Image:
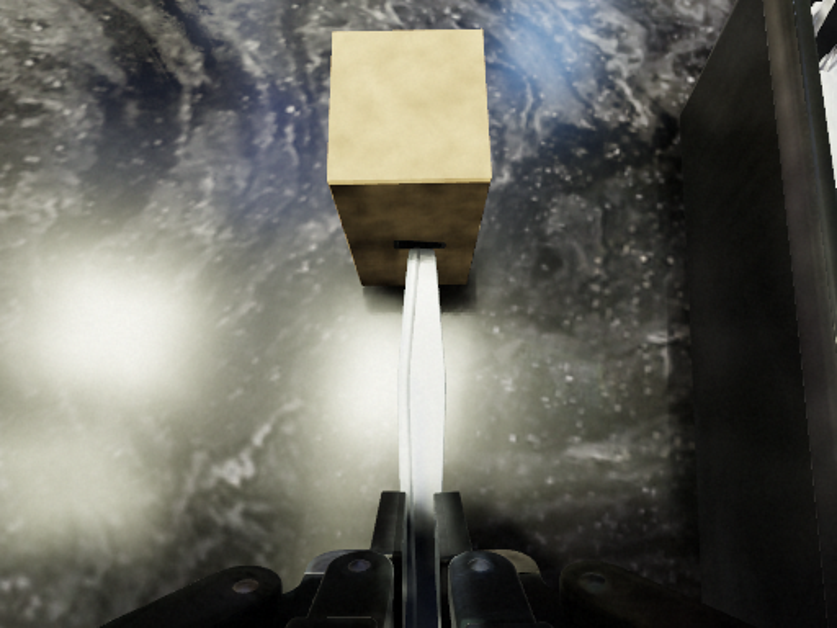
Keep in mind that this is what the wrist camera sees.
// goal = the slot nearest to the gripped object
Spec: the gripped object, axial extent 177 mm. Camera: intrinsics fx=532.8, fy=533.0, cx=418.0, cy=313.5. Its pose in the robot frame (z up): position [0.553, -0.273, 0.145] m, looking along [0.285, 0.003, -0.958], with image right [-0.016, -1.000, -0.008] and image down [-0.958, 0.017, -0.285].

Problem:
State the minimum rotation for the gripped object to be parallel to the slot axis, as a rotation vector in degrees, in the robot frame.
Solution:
[0, 9, 1]
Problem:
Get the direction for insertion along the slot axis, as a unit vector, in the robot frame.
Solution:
[1.00, 0.00, 0.00]
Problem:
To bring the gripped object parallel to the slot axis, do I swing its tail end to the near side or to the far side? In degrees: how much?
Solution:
9° to the near side
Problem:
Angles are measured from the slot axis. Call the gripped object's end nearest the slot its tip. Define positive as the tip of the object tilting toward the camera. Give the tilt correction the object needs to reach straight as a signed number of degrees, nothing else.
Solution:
-9
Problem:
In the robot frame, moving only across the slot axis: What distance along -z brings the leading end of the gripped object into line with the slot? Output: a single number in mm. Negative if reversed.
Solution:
-0.8
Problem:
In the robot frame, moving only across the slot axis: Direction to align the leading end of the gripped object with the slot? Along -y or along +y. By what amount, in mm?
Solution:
0.6 mm +y
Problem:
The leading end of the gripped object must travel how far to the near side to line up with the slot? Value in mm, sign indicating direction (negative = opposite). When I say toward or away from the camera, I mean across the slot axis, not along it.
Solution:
0.8
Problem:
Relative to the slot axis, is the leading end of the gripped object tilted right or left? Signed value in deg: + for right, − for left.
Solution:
1
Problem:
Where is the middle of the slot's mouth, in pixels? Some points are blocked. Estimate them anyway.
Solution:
[419, 244]
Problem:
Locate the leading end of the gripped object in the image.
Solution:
[422, 248]
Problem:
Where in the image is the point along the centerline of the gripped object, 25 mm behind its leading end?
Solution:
[421, 340]
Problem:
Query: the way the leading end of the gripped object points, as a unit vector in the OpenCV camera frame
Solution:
[0.01, -0.99, 0.13]
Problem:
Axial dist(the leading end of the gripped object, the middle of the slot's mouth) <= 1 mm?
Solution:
yes
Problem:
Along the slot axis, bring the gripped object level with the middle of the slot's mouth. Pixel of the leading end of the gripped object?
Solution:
[421, 245]
